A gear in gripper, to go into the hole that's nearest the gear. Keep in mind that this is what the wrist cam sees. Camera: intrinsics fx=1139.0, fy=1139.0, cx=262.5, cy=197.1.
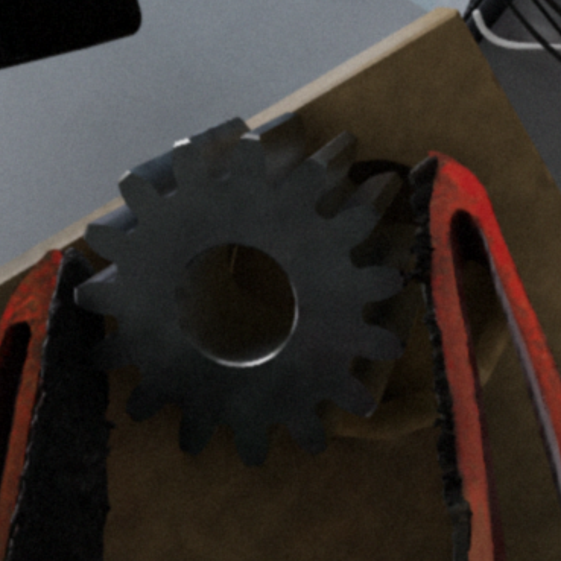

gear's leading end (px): (279, 258)
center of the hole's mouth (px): (368, 302)
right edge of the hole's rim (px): (514, 304)
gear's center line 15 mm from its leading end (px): (254, 284)
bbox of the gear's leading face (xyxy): [139, 111, 425, 397]
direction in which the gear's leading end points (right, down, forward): [0.23, -0.18, 0.96]
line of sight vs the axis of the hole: 16°
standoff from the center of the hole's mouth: 5.6 mm
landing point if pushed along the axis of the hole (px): (280, 250)
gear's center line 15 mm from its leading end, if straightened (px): (275, 284)
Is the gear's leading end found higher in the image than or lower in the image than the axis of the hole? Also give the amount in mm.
higher, 7.9 mm
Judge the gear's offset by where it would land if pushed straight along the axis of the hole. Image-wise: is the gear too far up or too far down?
Too far up
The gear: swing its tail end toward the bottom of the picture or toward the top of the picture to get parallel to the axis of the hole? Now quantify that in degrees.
0°
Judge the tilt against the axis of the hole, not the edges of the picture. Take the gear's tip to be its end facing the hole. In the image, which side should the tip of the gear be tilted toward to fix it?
Left
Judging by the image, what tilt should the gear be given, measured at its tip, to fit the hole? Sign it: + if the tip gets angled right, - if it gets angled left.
-11°
